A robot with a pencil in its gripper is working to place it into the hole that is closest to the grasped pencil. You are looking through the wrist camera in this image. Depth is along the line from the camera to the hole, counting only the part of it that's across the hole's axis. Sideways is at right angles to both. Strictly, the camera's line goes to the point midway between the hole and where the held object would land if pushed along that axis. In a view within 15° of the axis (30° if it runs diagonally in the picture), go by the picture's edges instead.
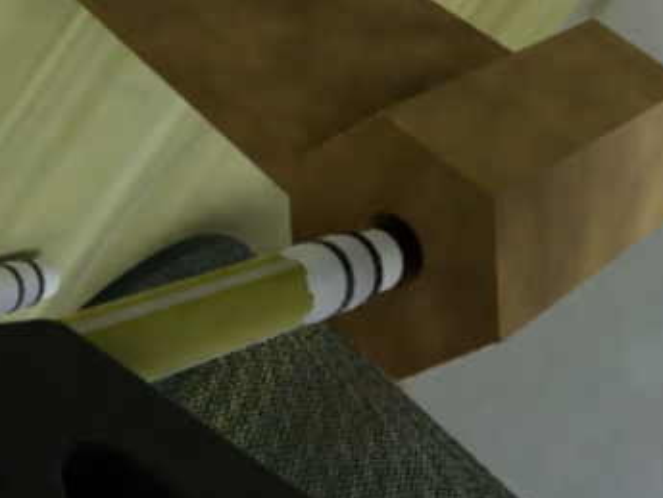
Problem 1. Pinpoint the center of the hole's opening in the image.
(389, 250)
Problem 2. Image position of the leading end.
(380, 258)
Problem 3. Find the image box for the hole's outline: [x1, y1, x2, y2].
[356, 211, 423, 288]
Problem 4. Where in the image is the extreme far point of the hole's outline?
(362, 265)
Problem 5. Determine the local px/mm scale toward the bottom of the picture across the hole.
9.3
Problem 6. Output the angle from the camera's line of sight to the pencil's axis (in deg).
37 degrees
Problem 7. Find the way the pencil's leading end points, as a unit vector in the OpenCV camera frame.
[0.61, -0.05, 0.79]
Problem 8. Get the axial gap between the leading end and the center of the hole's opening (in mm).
0.7 mm
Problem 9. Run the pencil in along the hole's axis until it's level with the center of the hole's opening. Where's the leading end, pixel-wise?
(383, 256)
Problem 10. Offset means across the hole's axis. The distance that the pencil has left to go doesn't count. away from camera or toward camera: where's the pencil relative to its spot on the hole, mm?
away from camera, 1.1 mm
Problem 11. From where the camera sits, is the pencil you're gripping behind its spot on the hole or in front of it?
Behind
